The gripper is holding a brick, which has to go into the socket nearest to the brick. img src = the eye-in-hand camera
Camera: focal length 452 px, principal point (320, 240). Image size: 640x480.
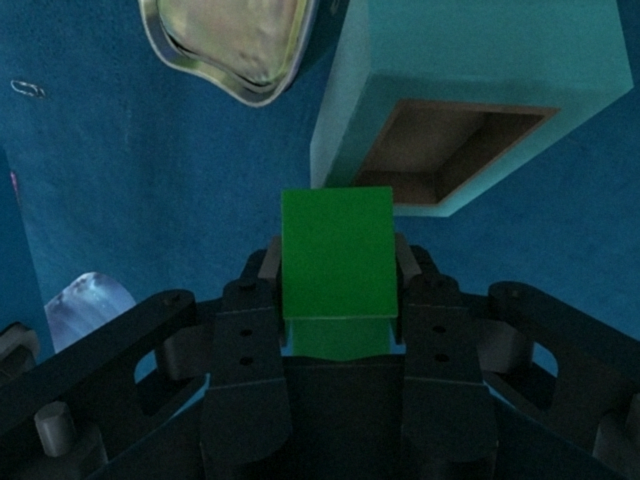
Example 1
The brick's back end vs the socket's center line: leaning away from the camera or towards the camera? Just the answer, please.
Away

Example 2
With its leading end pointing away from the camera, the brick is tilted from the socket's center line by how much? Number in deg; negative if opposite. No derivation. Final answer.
-5

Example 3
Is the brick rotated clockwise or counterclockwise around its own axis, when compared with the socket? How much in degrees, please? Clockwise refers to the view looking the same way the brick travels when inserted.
Counterclockwise, 10°

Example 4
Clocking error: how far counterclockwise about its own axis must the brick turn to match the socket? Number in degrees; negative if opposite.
-10

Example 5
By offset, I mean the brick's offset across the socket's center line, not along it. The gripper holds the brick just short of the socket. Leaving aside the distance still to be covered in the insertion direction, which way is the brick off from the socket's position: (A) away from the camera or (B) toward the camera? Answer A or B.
A
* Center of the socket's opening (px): (423, 167)
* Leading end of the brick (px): (336, 212)
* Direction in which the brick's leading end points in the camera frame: [-0.02, -0.99, 0.16]
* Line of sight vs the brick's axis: 77°
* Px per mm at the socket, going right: 3.5
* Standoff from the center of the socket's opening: 5.4 mm
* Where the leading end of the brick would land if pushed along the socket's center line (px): (336, 197)
